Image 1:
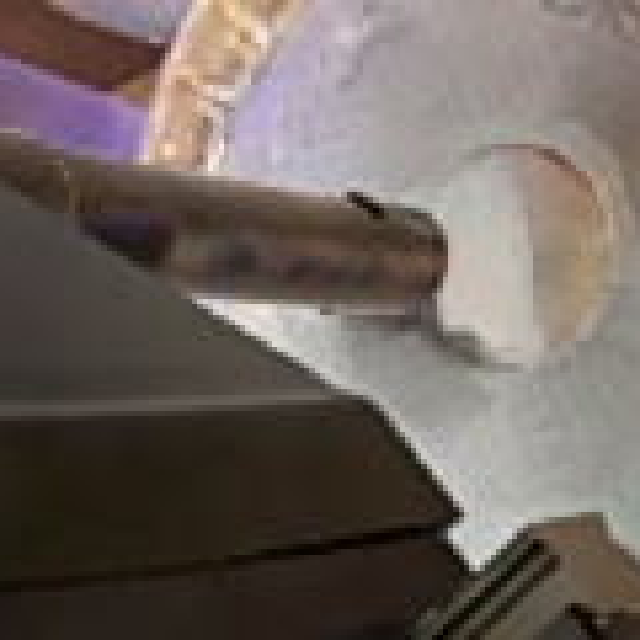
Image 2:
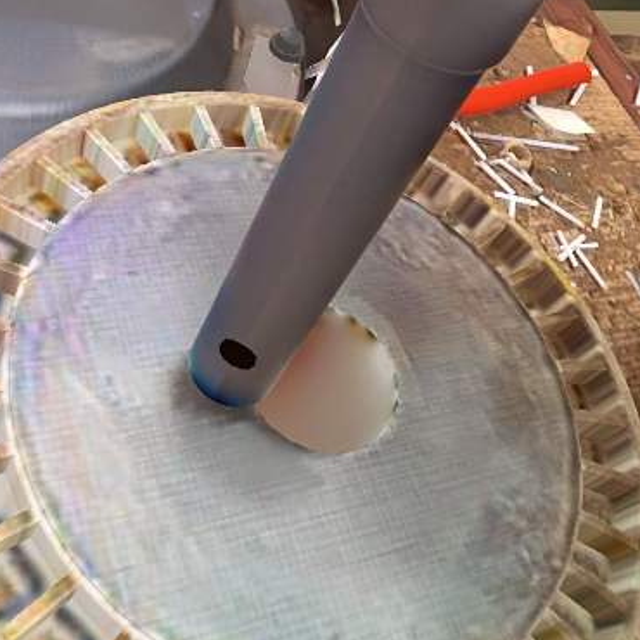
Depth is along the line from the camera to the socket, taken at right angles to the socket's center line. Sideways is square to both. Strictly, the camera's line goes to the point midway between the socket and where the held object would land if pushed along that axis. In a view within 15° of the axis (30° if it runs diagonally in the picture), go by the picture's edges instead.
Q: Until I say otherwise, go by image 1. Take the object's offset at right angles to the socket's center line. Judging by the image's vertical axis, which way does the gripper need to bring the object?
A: Up

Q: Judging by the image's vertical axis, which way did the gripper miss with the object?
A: Down

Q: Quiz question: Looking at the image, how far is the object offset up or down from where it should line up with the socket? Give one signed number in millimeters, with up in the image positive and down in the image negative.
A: -2.0 mm

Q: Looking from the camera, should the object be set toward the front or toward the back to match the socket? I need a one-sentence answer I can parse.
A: It should be set toward the front.
